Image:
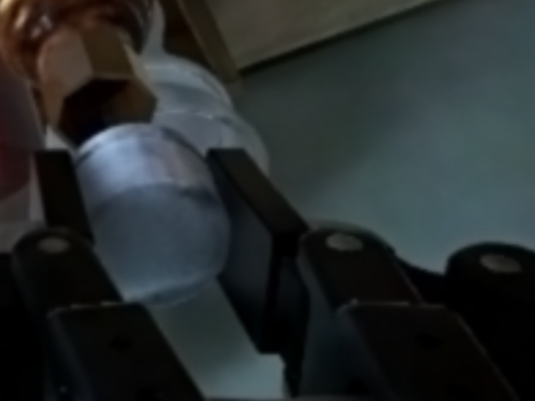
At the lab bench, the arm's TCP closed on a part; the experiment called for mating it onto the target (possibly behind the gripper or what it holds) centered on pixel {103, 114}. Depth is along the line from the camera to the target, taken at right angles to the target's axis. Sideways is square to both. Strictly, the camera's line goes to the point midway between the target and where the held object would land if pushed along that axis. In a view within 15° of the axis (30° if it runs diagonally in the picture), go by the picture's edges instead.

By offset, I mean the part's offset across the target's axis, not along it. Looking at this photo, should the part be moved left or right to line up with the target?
It should be moved left.

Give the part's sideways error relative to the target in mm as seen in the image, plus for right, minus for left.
+1.0 mm

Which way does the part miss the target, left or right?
right

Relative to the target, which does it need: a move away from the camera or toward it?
away

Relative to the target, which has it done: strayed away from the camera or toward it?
toward

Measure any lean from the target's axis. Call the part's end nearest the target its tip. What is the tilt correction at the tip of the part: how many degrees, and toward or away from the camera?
12° toward the camera
